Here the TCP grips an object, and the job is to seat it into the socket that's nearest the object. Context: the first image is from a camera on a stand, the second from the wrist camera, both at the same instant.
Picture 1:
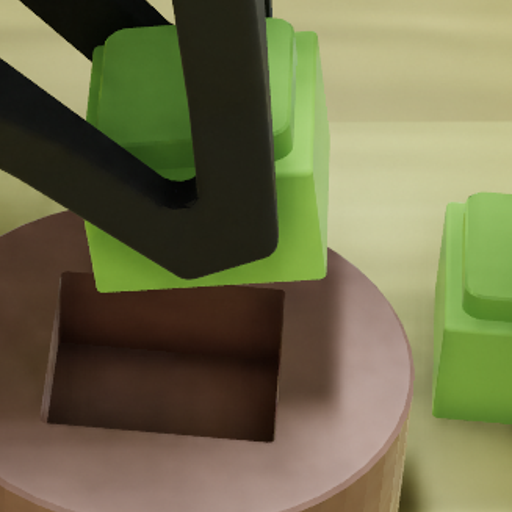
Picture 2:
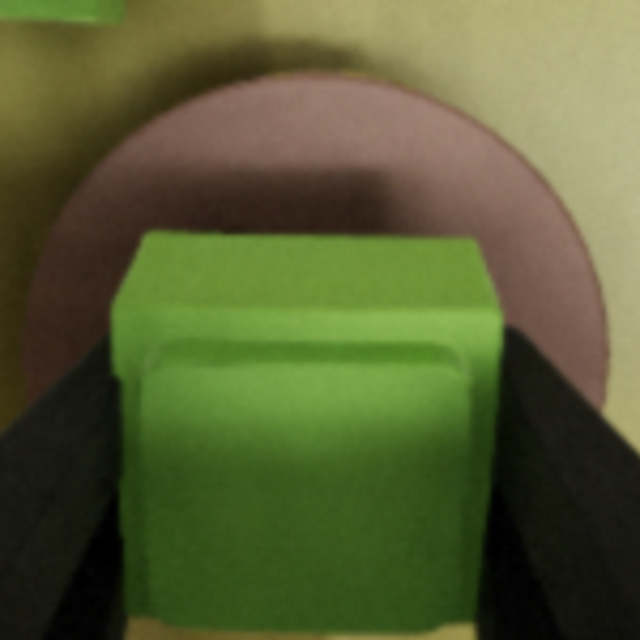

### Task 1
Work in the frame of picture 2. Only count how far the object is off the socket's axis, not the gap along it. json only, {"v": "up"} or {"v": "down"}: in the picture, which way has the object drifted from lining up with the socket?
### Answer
{"v": "up"}
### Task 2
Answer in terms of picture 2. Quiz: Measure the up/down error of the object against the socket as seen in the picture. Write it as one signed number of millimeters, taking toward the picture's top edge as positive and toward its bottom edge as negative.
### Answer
+5.8 mm
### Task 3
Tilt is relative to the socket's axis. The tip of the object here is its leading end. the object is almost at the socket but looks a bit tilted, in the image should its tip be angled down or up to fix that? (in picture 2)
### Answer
its tip should be angled down.
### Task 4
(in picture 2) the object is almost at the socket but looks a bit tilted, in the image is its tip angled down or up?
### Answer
its tip is angled up.
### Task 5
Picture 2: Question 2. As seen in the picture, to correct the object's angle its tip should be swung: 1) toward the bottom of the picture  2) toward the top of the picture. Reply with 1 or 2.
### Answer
1
